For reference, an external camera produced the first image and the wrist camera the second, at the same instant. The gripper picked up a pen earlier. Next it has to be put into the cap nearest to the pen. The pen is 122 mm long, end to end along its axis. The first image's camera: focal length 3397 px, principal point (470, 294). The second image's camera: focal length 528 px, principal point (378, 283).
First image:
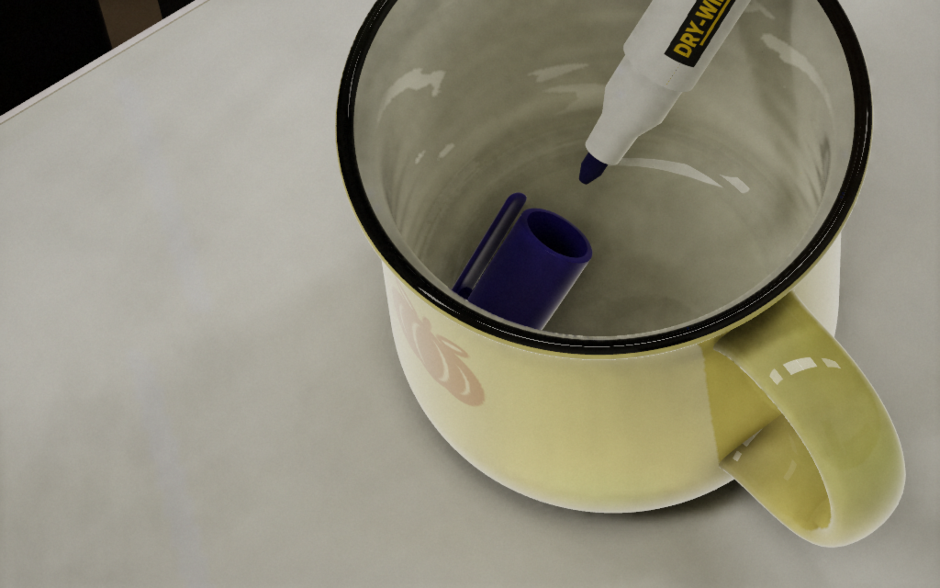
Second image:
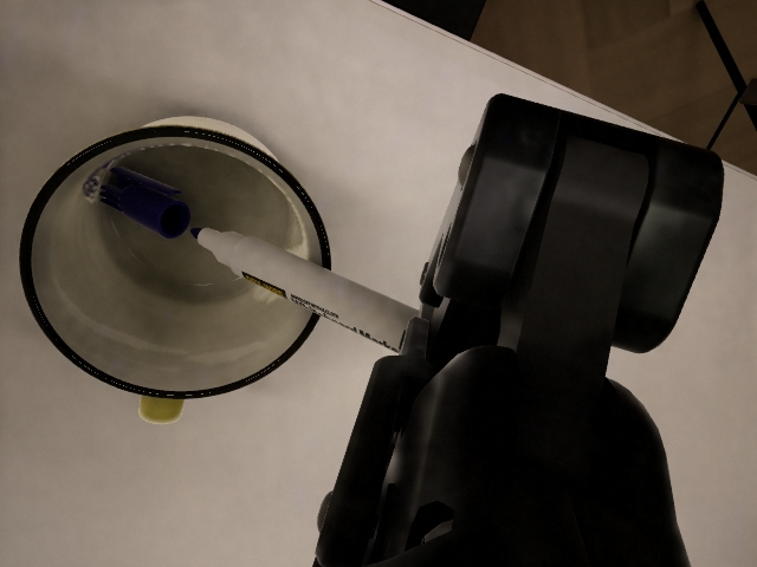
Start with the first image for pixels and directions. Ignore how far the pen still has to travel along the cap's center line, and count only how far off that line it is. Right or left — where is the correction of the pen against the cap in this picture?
Right
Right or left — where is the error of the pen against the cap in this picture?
Left
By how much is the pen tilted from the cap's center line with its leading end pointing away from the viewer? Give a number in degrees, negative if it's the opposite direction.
-0.4
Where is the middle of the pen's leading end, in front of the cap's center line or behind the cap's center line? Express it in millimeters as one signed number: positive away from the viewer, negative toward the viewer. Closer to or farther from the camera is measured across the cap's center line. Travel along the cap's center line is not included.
-2
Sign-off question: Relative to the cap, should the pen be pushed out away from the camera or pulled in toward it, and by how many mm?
Out away from the camera, 2 mm
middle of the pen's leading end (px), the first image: (582, 182)
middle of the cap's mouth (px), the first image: (557, 234)
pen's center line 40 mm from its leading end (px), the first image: (690, 17)
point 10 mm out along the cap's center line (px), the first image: (583, 195)
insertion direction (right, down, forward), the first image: [-0.48, 0.74, 0.48]
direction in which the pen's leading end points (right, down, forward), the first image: [-0.48, 0.74, 0.47]
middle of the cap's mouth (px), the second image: (174, 220)
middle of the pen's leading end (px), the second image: (191, 230)
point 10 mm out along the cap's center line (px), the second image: (191, 228)
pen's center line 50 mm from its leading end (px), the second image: (290, 276)
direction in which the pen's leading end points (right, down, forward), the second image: [-0.83, -0.36, 0.42]
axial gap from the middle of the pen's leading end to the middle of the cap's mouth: 13 mm
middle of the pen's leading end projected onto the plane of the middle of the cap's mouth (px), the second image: (169, 219)
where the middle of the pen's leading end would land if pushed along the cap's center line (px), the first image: (548, 234)
